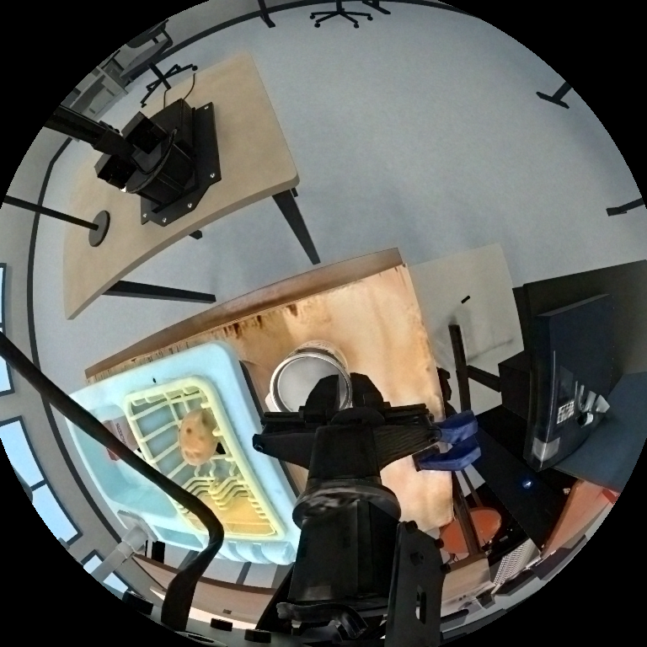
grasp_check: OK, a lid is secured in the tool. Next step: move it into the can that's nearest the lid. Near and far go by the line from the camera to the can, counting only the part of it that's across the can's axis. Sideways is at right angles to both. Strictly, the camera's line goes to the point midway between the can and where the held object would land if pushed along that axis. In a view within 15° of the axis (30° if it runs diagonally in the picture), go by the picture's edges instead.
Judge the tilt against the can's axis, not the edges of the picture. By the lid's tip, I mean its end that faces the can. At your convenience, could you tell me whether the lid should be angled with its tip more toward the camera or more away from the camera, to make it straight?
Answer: Away
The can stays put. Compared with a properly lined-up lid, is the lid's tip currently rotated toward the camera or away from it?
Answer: The tip is rotated 5° toward the camera.
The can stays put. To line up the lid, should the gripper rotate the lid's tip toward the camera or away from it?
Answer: Rotate the tip 5° away from the camera.
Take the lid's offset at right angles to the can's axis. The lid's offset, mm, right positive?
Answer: 1.8 mm
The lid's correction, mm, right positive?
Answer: -1.8 mm
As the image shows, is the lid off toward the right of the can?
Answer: Yes
